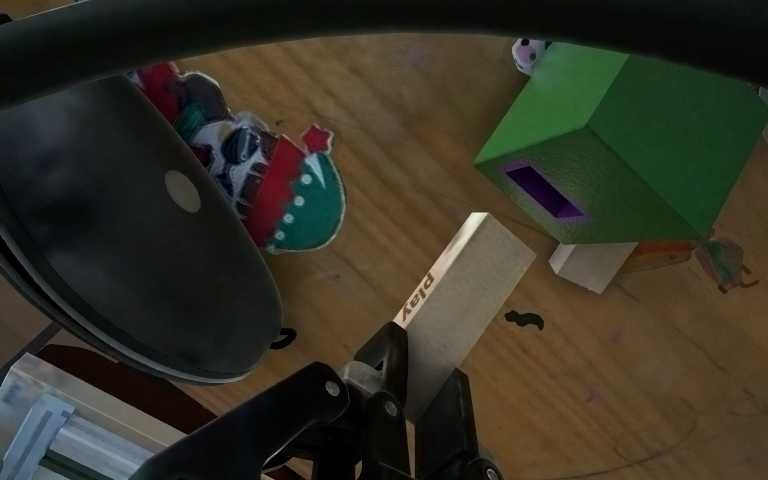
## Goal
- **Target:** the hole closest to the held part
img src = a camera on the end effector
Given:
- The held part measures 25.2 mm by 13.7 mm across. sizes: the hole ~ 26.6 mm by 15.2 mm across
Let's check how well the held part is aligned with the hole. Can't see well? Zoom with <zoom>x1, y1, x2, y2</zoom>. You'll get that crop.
<zoom>350, 150, 640, 440</zoom>
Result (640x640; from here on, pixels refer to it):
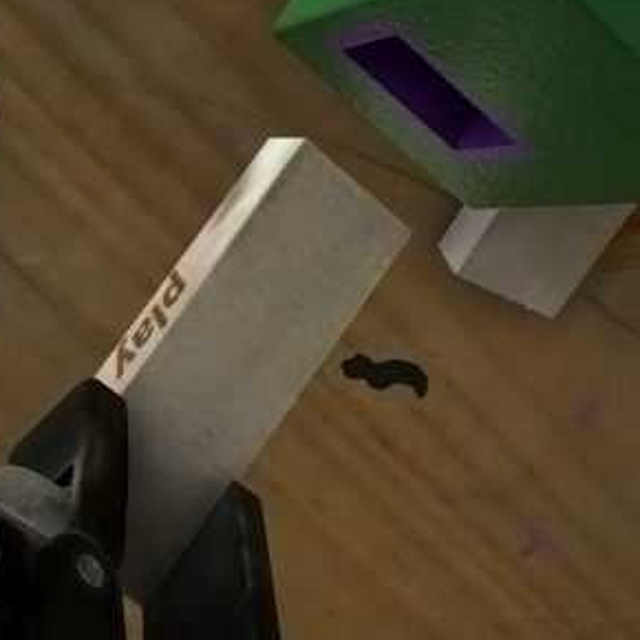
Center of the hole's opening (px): (427, 96)
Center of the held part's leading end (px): (340, 183)
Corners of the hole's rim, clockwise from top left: (341, 50), (396, 34), (517, 144), (455, 151)
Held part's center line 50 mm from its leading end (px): (164, 429)
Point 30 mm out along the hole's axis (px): (330, 250)
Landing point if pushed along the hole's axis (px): (384, 114)
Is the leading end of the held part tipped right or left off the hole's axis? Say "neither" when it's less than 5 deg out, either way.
neither
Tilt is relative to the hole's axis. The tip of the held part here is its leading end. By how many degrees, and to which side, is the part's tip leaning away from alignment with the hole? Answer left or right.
3.0 degrees, right
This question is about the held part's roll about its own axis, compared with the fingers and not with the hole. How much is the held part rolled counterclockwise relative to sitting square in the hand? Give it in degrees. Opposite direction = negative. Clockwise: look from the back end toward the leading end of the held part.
0.4
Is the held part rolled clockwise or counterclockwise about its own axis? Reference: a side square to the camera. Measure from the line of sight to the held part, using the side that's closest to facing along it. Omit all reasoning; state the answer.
Clockwise
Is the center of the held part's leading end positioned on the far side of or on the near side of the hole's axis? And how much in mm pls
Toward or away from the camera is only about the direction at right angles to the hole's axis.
Far side, 13.9 mm
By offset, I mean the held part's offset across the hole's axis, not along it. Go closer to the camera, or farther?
Closer.
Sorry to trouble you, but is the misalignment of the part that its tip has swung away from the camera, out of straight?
No
